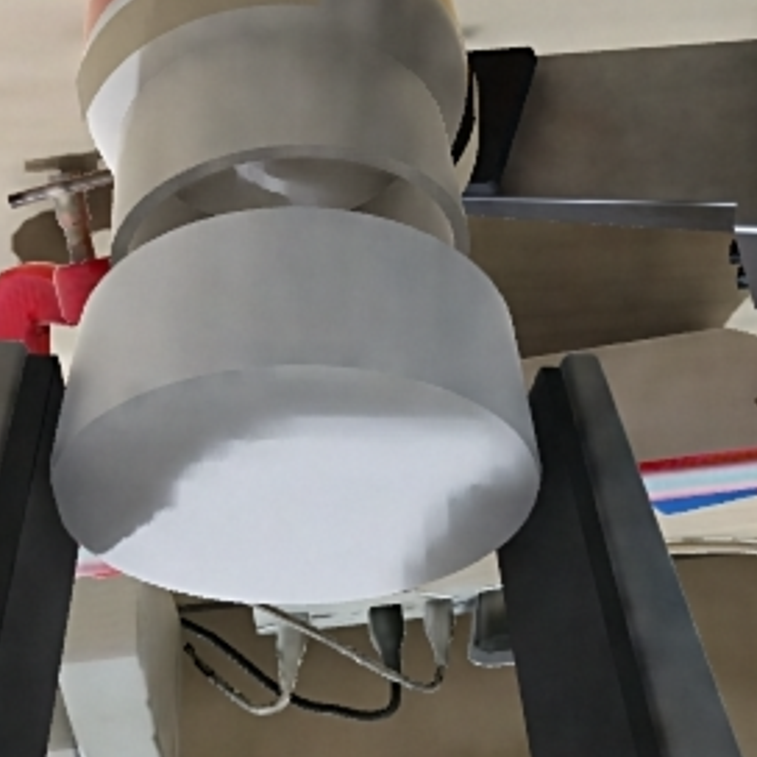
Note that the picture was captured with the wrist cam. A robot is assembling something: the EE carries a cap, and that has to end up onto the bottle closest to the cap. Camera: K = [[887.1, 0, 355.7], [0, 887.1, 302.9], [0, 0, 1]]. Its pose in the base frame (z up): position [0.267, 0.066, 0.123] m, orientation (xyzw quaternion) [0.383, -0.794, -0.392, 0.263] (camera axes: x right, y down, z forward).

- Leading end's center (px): [299, 364]
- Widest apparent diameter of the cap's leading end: 436 px
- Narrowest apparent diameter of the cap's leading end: 266 px
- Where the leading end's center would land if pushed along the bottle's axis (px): [290, 273]
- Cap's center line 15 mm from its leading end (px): [298, 472]
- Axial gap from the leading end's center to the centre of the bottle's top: 13.9 mm

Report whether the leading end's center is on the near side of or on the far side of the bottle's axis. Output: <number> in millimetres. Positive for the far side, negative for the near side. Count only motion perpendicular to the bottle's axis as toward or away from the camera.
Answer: 0.4
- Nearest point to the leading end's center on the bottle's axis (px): [303, 362]
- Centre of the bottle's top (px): [294, 271]

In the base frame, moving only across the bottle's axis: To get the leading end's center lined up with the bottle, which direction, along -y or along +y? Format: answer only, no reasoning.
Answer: -y
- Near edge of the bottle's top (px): [282, 144]

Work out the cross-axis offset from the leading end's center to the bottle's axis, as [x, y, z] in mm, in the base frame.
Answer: [0.0, -0.7, 0.0]
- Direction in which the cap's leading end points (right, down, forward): [-0.04, -0.75, 0.66]
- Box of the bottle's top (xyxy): [109, 145, 468, 362]

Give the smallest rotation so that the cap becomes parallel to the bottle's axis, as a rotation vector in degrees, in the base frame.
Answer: [0, -8, 0]

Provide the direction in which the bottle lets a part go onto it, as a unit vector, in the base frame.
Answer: [0.00, 0.00, -1.00]

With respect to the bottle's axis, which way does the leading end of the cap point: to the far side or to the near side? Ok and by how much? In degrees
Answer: Far side, 7 deg

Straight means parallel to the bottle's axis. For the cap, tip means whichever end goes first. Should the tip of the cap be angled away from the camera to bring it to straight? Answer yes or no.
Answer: no
